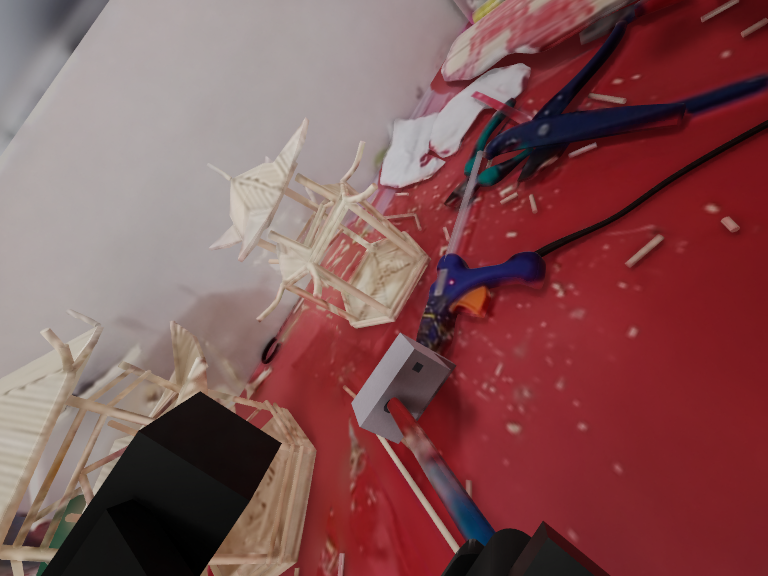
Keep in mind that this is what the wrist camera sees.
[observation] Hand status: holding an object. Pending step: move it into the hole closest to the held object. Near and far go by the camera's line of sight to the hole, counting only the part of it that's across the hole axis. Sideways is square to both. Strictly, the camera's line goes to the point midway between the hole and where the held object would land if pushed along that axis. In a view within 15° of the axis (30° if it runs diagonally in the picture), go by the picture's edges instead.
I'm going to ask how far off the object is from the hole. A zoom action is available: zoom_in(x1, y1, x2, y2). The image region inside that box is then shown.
zoom_in(330, 360, 430, 460)
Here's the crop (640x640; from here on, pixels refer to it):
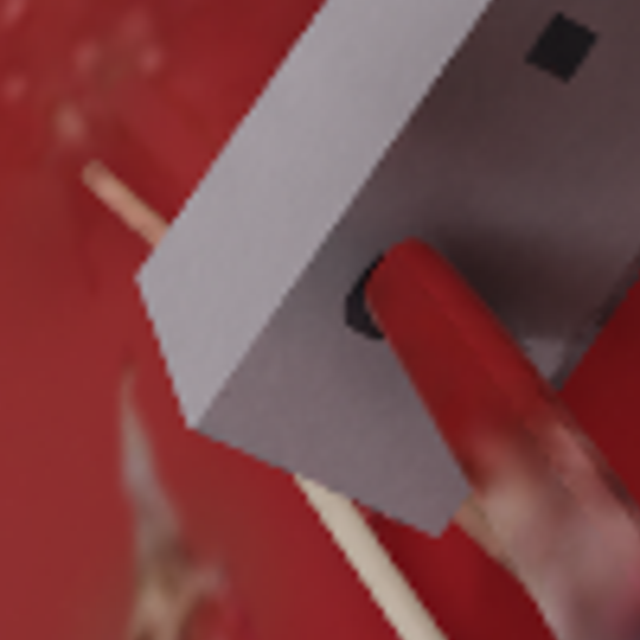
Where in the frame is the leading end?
(402, 277)
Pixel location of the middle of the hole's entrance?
(390, 293)
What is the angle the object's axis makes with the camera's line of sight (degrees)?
42 deg
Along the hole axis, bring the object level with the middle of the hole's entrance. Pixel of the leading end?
(391, 256)
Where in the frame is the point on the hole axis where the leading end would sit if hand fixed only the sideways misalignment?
(401, 314)
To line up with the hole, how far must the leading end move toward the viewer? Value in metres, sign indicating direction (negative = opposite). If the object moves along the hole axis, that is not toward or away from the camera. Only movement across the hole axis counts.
-0.004
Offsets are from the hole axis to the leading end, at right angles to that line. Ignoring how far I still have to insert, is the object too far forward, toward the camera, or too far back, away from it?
It's too far forward.
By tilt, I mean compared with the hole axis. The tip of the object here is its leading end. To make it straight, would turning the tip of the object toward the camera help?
No
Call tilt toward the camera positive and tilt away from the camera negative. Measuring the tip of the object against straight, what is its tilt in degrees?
+5°
